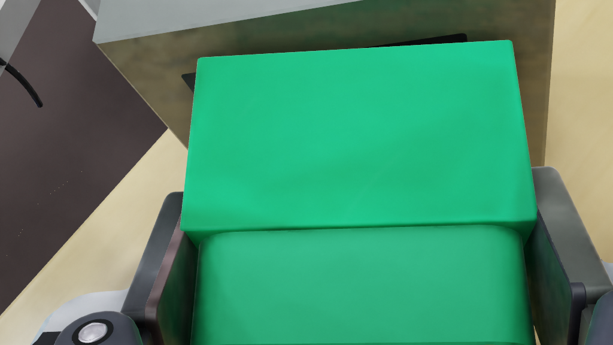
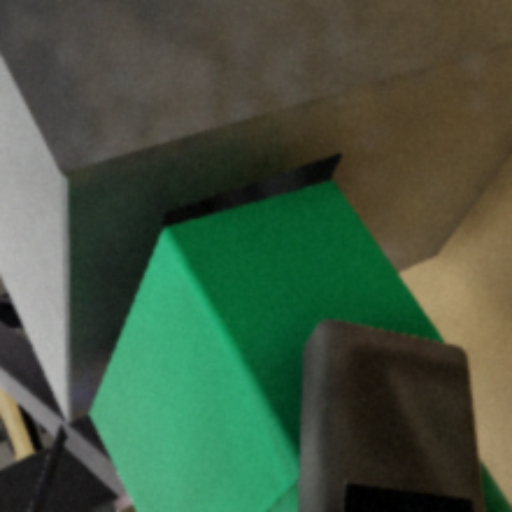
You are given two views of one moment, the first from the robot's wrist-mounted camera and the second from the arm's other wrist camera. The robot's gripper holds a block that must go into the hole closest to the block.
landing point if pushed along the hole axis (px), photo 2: (183, 275)
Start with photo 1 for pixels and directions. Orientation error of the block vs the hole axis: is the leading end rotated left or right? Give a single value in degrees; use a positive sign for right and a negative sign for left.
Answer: -1
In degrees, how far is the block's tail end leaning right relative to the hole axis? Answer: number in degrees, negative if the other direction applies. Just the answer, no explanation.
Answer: +1
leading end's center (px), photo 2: (201, 307)
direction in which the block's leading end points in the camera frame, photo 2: [-0.54, -0.77, 0.34]
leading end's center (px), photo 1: (354, 91)
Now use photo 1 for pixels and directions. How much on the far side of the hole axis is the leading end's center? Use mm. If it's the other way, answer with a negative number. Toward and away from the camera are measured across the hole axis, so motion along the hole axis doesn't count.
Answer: -11.8
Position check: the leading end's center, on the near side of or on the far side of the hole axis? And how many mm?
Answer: near side, 11.8 mm
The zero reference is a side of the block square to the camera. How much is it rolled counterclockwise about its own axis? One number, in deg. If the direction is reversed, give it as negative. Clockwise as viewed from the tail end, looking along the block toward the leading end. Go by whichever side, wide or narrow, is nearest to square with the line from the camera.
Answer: +2
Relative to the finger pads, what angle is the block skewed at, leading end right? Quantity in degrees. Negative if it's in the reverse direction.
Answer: +2
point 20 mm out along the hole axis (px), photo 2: (279, 362)
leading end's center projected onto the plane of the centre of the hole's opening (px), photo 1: (354, 66)
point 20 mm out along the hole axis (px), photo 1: (331, 169)
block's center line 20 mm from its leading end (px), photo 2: (256, 404)
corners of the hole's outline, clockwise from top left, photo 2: (164, 212), (343, 151), (269, 314), (137, 372)
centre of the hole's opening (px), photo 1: (332, 95)
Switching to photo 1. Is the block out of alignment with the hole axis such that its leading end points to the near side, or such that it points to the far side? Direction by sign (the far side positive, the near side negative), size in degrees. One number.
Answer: -1
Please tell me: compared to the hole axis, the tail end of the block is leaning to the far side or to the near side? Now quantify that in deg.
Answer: far side, 1°
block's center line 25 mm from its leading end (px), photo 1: (356, 195)
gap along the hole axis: 6.8 mm
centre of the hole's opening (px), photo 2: (229, 274)
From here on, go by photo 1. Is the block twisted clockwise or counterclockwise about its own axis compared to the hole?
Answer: clockwise
